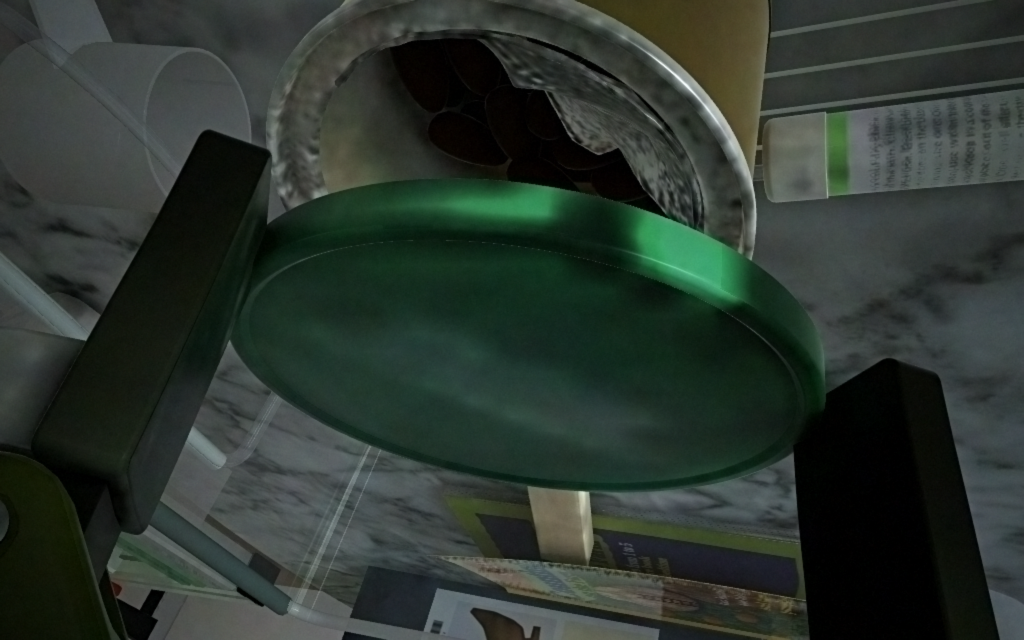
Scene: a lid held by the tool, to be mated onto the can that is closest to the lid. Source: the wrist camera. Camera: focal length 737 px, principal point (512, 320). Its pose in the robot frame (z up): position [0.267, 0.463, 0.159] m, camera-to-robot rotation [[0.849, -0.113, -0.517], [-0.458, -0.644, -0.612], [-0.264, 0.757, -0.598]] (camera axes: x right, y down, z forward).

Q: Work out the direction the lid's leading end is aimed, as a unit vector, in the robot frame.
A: [-0.01, 0.20, -0.98]
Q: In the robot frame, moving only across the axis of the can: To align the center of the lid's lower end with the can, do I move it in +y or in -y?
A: +y
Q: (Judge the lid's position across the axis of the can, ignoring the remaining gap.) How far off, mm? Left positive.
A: -11.3 mm
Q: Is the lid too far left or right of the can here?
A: right
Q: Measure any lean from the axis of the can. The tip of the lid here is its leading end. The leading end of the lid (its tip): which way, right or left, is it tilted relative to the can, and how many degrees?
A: Left, 8°
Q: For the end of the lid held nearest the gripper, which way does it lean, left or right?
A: right
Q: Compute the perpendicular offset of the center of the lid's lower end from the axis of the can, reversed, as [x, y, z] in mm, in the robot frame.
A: [-9.0, 6.8, 0.0]
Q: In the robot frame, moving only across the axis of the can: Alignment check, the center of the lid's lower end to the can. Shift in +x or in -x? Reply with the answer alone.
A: -x
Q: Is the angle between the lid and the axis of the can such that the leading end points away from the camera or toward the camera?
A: Toward
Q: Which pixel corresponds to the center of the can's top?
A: (497, 227)
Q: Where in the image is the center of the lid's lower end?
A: (520, 364)
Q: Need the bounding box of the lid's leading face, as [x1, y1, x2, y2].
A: [237, 176, 823, 462]
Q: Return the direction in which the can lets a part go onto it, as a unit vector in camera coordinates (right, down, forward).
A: [0.26, -0.76, 0.60]
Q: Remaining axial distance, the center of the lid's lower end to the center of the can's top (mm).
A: 26.1 mm
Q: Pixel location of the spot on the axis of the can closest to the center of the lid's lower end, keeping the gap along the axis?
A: (451, 342)
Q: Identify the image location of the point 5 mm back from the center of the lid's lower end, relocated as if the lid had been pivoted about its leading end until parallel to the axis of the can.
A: (512, 390)
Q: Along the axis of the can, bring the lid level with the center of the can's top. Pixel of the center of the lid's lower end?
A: (558, 246)
